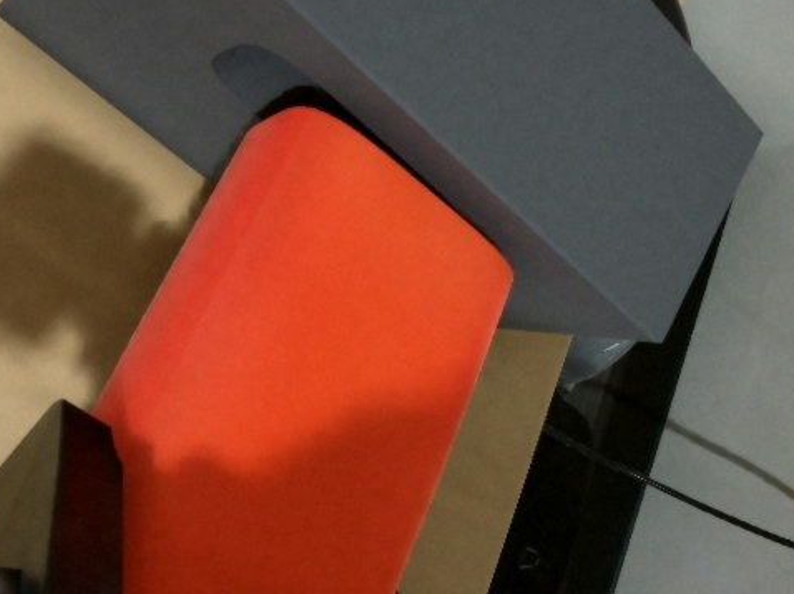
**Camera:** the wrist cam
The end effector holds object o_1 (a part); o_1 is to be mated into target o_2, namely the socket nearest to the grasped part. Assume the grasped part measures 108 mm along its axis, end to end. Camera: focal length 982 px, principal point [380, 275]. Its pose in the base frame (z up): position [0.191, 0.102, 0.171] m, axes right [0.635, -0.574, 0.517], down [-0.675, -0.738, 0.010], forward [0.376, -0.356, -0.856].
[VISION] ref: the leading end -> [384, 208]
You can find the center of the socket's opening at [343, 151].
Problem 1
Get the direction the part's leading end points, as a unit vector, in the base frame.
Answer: [0.95, 0.23, -0.22]
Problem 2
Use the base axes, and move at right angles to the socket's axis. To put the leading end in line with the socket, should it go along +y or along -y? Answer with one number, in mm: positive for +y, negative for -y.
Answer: 7.0
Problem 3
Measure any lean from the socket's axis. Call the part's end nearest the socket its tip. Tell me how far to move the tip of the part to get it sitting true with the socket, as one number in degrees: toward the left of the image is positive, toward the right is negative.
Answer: -6°
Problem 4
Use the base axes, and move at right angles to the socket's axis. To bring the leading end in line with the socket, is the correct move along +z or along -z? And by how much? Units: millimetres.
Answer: 5.4 mm -z
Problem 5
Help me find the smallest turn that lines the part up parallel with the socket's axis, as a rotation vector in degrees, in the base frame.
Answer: [3, -12, -1]
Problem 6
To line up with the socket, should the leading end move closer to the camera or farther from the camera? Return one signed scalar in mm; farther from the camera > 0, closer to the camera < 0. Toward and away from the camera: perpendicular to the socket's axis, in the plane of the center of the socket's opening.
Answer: 2.2
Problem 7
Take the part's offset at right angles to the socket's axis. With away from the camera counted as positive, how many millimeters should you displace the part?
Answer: 2.2 mm
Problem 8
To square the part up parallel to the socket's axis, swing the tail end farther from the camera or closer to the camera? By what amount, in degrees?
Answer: 11 degrees farther
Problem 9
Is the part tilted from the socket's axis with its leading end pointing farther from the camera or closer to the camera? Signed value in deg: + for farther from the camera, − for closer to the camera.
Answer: 11
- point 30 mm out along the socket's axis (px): [227, 334]
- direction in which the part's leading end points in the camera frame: [0.36, -0.81, 0.46]
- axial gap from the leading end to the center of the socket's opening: 4.6 mm
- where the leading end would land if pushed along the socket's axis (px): [400, 180]
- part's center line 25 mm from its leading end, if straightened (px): [288, 365]
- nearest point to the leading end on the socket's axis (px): [326, 178]
